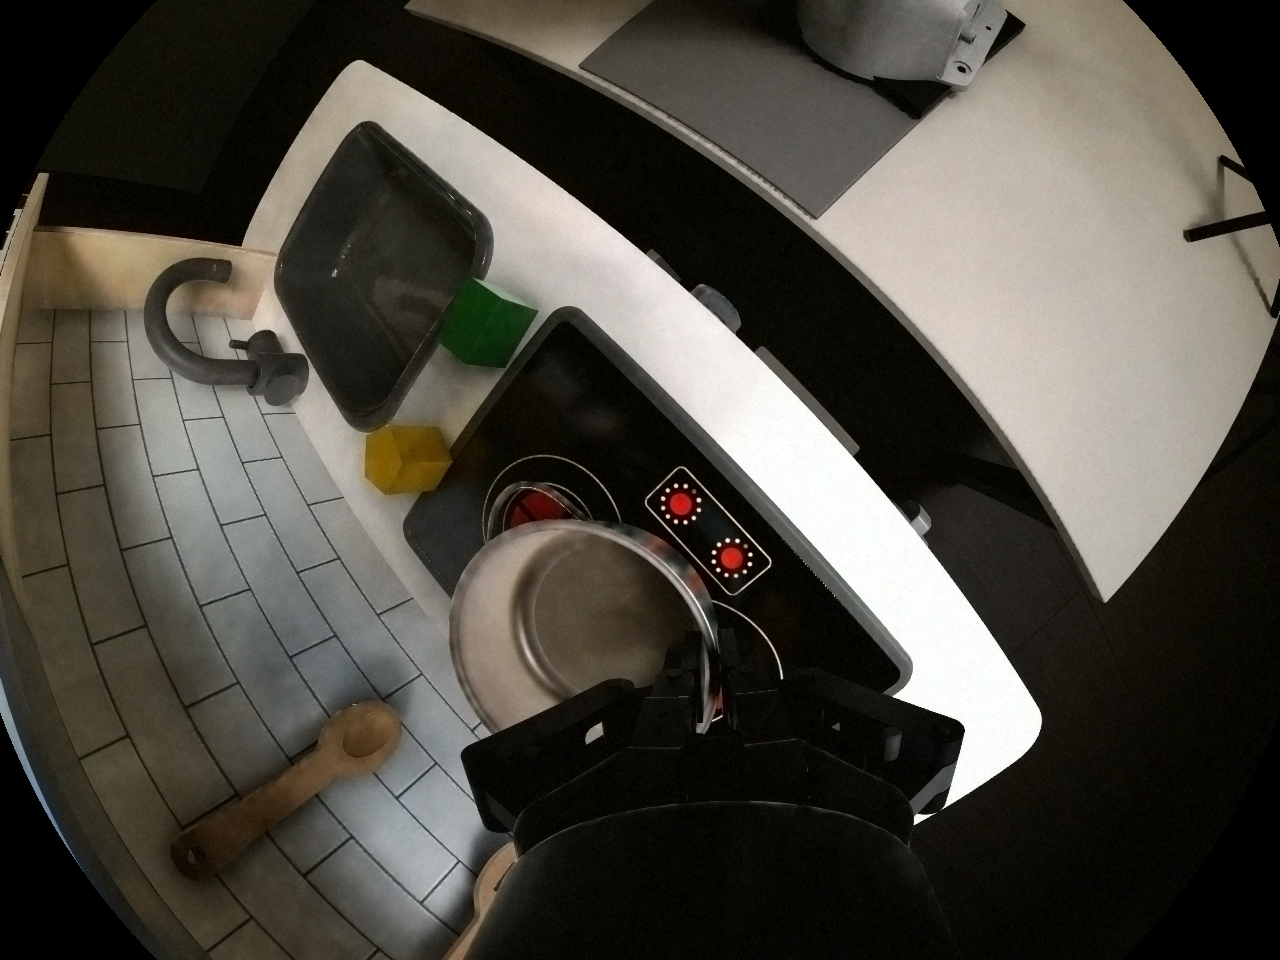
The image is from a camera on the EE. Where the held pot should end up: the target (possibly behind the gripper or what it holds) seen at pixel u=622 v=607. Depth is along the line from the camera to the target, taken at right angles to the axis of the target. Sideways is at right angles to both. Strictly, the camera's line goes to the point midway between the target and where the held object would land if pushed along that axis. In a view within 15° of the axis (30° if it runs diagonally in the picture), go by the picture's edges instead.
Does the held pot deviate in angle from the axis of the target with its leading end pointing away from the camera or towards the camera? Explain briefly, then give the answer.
If it were straight, the held pot would be seen about 34° from end-on
It's seen about 27° from end-on
Its tail end leans 34 - 27 = 7° towards the camera, so its leading end points away from the camera
Final answer: Away
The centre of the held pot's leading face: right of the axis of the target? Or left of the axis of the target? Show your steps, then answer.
Leading end at (610, 627), target at (622, 607)
Gap along the axis ≈ 21.3 mm
Pushed straight on, it lands at (624, 610)
Its miss has a component of 3.6 px right
Scale that way ≈ 1.83 px/mm
Offset = 3.6 / 1.83 = 2.0 mm
Final answer: Right
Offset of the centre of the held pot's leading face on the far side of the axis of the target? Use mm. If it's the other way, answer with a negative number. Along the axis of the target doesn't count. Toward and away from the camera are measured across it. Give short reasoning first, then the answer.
Leading end at (610, 627), target at (622, 607)
Gap along the axis ≈ 21.3 mm
Pushed straight on, it lands at (624, 610)
Its miss has a component of 1.4 px away from the camera
Scale that way ≈ 1.56 px/mm
Offset = 1.4 / 1.56 = 0.9 mm
Final answer: 0.9
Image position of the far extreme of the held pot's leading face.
(557, 684)
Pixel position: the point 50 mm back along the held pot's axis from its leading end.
(571, 664)
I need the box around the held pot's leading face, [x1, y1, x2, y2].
[524, 531, 707, 711]
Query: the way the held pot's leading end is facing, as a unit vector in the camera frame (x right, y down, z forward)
[0.26, -0.03, 0.97]
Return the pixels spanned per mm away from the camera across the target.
1.6
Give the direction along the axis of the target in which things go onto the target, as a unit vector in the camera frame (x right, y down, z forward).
[0.31, -0.15, 0.94]
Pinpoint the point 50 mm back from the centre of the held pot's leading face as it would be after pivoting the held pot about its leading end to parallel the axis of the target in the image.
(566, 676)
